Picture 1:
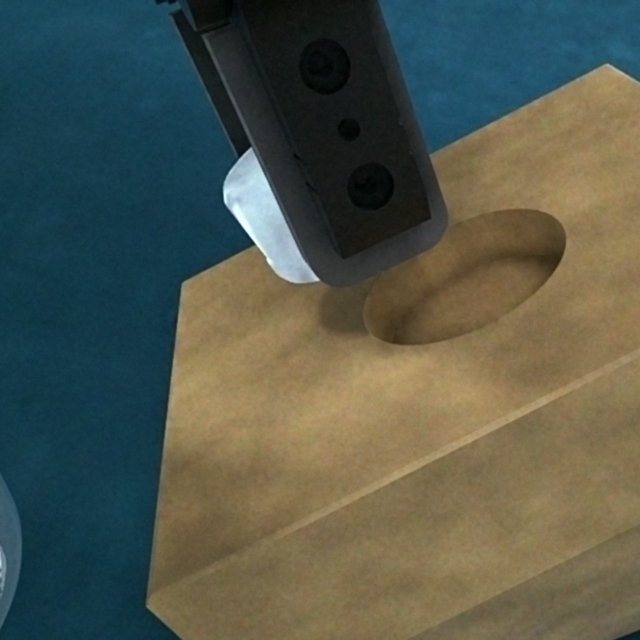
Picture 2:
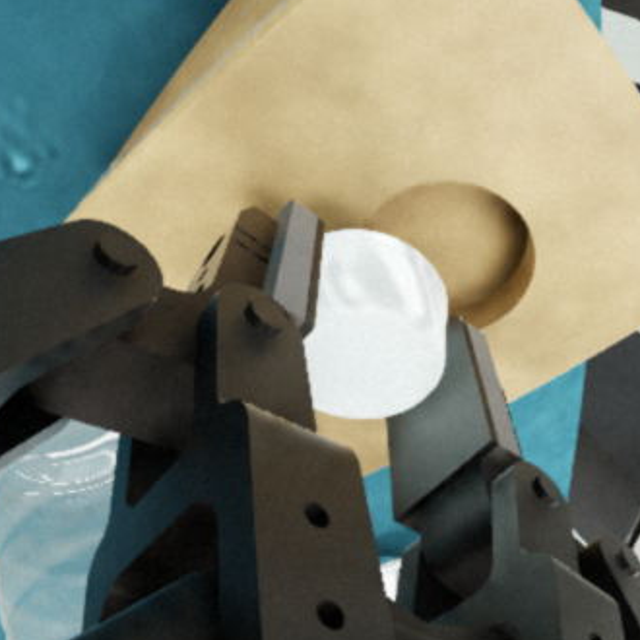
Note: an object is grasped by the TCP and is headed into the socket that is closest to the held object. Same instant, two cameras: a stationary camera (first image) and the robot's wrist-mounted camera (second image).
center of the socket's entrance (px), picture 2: (443, 264)
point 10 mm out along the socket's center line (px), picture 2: (445, 293)
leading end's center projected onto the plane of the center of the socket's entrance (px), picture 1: (388, 279)
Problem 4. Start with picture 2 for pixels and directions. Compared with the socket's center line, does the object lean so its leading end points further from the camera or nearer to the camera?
nearer
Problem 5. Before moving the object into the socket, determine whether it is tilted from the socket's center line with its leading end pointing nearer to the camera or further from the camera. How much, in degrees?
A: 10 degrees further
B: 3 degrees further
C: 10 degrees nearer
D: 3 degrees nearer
D
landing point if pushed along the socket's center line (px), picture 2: (365, 262)
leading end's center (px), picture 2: (361, 299)
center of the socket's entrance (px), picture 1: (461, 272)
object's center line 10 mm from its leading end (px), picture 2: (354, 335)
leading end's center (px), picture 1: (355, 221)
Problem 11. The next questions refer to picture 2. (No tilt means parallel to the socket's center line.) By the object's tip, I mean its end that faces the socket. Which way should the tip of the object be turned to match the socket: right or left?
Left
